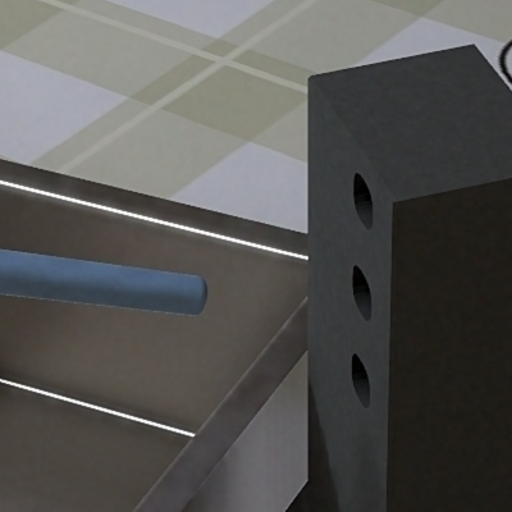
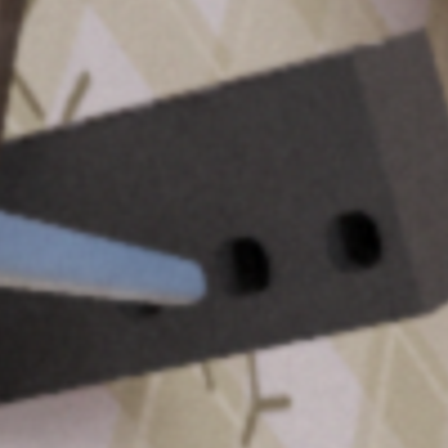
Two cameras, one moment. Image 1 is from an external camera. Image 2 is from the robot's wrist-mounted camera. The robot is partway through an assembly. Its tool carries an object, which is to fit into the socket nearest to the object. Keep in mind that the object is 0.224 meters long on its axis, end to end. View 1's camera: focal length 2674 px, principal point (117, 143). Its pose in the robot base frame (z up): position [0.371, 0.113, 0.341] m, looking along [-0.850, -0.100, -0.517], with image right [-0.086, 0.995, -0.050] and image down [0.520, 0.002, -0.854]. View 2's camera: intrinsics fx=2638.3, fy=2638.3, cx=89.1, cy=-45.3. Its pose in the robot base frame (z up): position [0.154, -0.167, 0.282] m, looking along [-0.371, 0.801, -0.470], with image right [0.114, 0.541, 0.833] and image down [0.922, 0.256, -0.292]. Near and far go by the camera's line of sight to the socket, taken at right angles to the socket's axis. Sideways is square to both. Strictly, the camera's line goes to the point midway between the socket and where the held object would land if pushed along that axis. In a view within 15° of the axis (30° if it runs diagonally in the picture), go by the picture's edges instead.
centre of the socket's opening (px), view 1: (361, 293)
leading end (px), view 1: (205, 297)
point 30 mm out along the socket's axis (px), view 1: (149, 338)
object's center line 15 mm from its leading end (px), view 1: (95, 283)
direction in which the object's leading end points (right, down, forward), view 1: [0.98, 0.13, 0.18]
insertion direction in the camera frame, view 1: [0.96, -0.19, 0.22]
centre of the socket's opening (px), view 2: (242, 267)
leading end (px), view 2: (186, 283)
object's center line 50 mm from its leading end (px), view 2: (55, 259)
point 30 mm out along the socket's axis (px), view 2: (131, 321)
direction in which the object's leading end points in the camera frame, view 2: [0.29, 0.16, 0.94]
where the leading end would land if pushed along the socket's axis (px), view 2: (262, 246)
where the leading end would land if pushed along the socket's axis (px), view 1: (357, 265)
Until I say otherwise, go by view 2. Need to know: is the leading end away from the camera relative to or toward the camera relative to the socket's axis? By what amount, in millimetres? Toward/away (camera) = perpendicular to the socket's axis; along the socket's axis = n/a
toward, 3.7 mm
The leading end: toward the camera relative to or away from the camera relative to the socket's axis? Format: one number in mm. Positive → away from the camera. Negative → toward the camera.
-3.7
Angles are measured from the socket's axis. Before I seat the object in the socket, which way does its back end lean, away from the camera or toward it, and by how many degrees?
Toward the camera, by 16 degrees.
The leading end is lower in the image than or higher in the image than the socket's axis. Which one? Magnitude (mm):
higher, 1.2 mm
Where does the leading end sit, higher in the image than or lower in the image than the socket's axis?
higher
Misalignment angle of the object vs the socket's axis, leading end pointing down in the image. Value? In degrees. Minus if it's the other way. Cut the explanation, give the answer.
9
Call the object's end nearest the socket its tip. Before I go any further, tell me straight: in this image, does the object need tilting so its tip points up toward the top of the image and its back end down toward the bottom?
Yes
